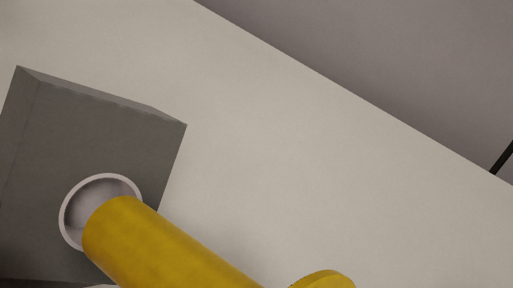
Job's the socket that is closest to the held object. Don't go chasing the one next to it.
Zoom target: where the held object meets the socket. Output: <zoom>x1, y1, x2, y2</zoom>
<zoom>10, 78, 220, 288</zoom>
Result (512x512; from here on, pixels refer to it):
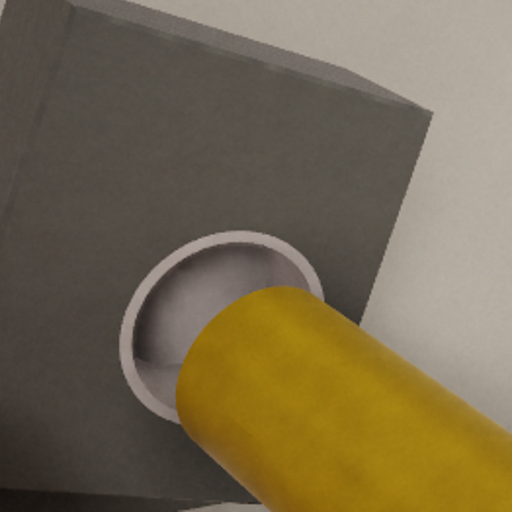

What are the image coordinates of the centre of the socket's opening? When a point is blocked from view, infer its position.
(227, 330)

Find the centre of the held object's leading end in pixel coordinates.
(255, 366)

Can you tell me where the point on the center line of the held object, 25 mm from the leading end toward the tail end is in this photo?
(392, 476)

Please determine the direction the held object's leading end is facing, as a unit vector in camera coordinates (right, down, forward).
[-0.71, -0.33, 0.62]

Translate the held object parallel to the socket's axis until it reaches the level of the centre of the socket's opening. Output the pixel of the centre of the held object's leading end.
(229, 337)

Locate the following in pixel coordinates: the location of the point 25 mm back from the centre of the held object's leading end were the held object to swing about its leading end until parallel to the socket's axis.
(349, 468)

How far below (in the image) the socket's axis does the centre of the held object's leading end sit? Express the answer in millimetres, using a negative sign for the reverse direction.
1.0

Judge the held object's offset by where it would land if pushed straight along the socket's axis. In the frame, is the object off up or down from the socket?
down

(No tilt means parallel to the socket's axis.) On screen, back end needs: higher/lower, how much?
Higher, 7°

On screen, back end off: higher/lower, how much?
Lower, 7°

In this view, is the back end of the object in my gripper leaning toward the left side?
No

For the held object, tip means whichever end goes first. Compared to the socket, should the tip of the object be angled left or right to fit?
Right.
